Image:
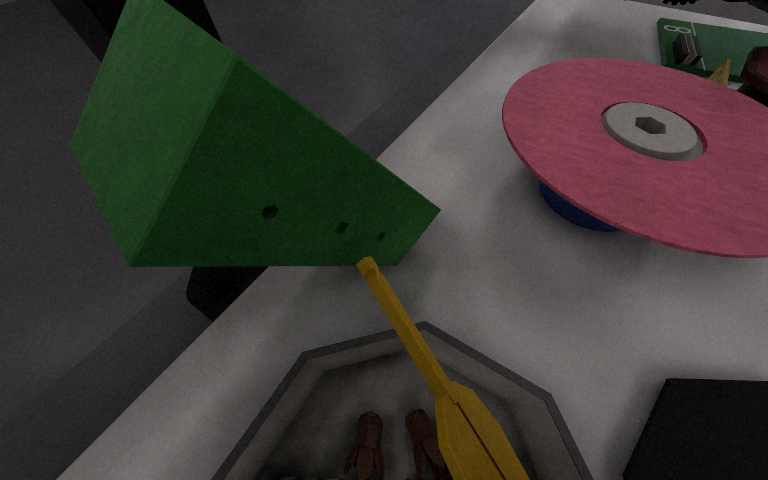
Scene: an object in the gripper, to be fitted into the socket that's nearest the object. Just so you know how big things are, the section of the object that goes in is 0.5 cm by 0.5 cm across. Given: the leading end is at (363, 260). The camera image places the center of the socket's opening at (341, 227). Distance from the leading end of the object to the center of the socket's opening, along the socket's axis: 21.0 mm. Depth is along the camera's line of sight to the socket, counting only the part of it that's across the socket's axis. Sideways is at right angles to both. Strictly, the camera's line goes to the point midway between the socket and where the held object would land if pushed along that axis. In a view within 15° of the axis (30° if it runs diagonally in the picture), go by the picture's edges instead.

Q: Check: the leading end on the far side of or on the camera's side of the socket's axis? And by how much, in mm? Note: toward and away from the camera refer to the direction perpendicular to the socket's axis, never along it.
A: Camera's side, 7.6 mm

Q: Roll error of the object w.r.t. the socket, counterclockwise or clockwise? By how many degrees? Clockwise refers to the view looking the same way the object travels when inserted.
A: Can't tell exactly from this view: somewhere between 25.0° clockwise and 9.0° counterclockwise. I'd look again from closer, or from another side.

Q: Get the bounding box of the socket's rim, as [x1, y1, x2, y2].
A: [334, 221, 349, 233]

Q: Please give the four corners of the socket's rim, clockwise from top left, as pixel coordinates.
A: (341, 221), (349, 223), (342, 233), (334, 232)

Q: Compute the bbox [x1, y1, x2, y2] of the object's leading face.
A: [355, 256, 371, 264]

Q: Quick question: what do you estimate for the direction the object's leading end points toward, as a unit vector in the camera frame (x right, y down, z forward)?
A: [-0.52, -0.79, 0.32]

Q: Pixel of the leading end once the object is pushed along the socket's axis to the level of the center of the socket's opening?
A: (329, 226)

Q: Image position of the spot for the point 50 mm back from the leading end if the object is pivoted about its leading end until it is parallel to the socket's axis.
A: (474, 369)

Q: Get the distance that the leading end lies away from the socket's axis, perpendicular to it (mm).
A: 8.2 mm
